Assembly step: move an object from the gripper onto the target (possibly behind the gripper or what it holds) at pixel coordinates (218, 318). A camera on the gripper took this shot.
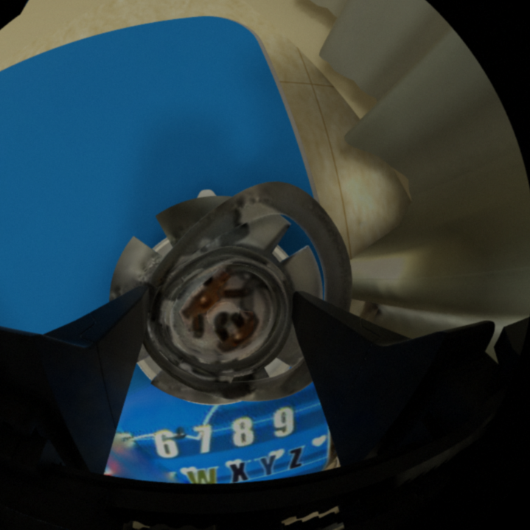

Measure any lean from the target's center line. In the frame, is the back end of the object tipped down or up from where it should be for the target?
down
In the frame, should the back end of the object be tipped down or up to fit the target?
up
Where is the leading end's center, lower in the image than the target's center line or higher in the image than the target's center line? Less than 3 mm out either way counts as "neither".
Higher
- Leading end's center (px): [219, 308]
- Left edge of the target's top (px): [122, 317]
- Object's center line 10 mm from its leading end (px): [221, 314]
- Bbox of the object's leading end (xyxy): [110, 197, 320, 401]
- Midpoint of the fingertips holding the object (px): [217, 301]
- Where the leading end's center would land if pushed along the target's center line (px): [214, 302]
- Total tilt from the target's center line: 7.4 deg
